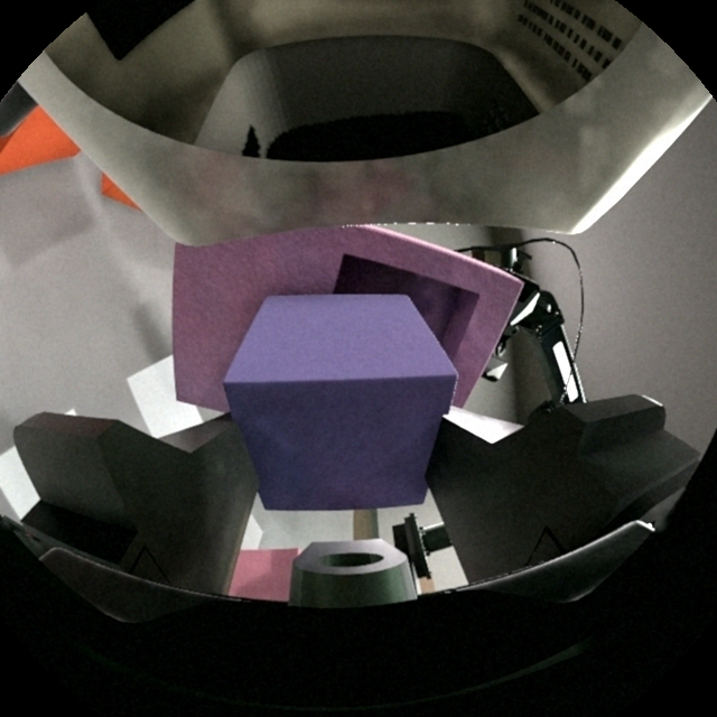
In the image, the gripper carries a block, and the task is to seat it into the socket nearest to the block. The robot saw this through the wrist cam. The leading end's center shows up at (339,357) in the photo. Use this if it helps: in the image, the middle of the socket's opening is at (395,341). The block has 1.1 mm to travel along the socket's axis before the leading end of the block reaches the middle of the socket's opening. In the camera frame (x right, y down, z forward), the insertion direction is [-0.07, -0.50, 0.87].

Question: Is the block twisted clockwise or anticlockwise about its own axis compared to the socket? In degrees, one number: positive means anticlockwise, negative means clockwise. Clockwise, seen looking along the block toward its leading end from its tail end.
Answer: 14.3

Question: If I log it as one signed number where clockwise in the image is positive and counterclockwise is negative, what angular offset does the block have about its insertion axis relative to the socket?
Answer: -14.3°
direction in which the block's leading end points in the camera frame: [-0.07, -0.50, 0.86]
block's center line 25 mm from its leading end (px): (340,390)

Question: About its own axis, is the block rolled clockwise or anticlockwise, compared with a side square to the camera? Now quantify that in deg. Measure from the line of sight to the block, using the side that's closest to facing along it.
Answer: 1.4° clockwise

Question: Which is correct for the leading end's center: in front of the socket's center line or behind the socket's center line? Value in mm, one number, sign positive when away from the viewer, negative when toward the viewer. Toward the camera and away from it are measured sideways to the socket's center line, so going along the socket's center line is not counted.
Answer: 2.0

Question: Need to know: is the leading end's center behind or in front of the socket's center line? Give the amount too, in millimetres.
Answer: 2.0 mm behind

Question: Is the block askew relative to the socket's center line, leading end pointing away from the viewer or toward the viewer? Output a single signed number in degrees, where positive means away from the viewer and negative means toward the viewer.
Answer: -0.5
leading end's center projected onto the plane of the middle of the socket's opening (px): (339,356)
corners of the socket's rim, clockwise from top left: (343,253), (483,294), (431,407), (310,385)
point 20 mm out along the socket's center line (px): (404,363)

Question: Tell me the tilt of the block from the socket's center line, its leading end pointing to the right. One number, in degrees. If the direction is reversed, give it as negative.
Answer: -0.2
